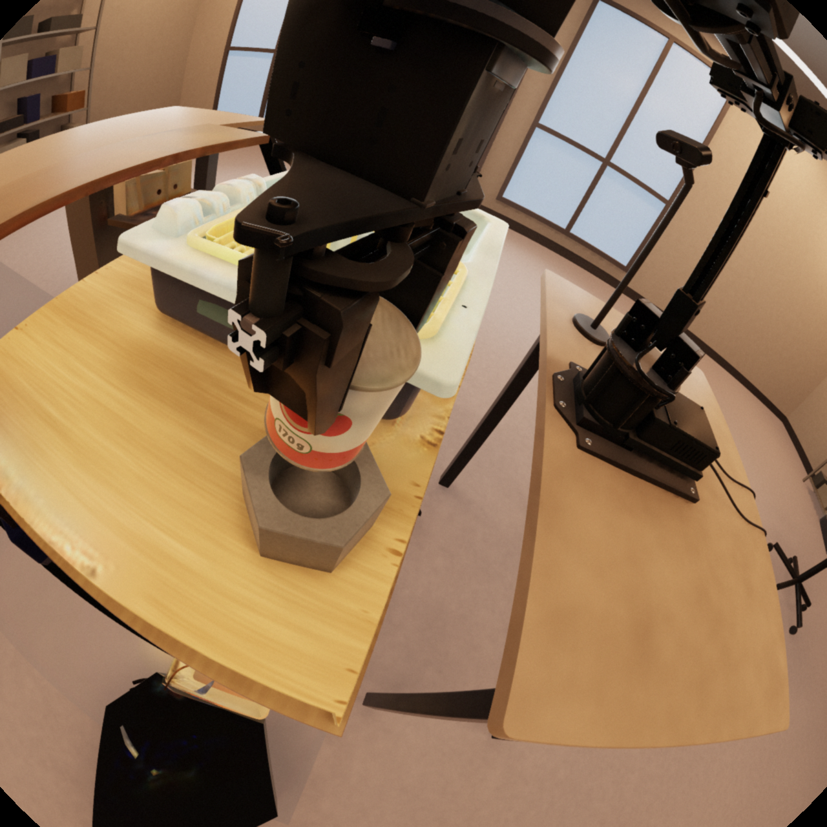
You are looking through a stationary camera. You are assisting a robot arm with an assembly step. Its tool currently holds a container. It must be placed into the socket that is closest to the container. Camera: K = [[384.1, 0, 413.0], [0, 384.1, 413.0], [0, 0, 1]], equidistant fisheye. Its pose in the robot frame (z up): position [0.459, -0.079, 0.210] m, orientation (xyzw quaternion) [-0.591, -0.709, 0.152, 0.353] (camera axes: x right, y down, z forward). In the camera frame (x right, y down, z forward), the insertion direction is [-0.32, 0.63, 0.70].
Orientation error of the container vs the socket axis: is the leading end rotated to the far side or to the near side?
Far side
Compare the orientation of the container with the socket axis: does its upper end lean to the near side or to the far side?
Near side
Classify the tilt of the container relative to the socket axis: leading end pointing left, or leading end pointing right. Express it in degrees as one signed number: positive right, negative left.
-6
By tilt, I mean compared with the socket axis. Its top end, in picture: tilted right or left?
right
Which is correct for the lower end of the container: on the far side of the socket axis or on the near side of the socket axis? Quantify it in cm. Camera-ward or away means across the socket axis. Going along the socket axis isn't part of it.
Far side, 0.30 cm
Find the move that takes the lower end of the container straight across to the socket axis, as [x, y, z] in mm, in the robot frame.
[2.8, 4.9, 0.0]
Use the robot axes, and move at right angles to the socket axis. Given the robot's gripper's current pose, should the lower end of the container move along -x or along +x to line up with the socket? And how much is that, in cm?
+x, 0.28 cm
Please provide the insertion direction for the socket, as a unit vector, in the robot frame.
[0.00, 0.00, -1.00]
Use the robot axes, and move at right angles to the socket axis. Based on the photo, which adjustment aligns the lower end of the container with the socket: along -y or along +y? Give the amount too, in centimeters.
+y, 0.49 cm
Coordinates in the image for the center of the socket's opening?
(315, 475)
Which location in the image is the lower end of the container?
(316, 424)
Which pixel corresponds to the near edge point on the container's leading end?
(305, 470)
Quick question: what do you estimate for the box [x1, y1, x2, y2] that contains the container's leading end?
[264, 381, 366, 472]
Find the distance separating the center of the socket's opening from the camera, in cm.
19.6 cm
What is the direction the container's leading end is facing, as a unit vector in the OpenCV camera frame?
[-0.41, 0.53, 0.74]
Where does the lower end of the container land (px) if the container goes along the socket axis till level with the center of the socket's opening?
(307, 468)
